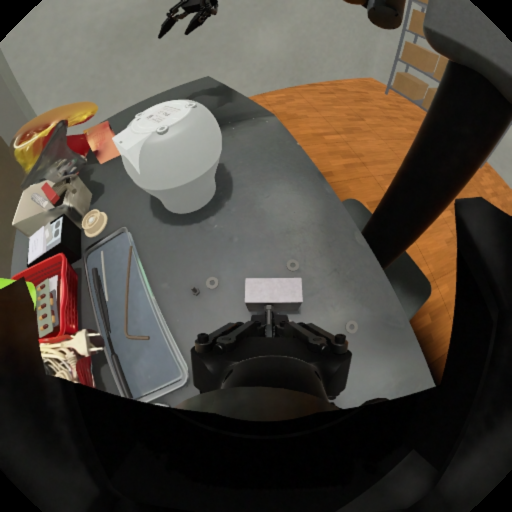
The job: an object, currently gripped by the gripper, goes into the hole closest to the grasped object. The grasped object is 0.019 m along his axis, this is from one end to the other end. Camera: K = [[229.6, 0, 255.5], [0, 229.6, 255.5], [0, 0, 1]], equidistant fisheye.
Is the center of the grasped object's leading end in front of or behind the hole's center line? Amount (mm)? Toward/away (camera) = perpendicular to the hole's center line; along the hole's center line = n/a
Hard to tell from this view: somewhere between 9.0 mm in front and 10.0 mm behind. I'd look again from closer, or from another side.
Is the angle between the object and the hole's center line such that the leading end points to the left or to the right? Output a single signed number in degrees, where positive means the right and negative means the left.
0
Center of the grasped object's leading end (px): [268, 306]
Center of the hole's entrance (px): [268, 306]
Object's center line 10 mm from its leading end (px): [268, 315]
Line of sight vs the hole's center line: 76°
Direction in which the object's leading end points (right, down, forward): [0.02, -0.90, 0.44]
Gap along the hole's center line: 1.2 mm
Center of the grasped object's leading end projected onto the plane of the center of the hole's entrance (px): [268, 305]
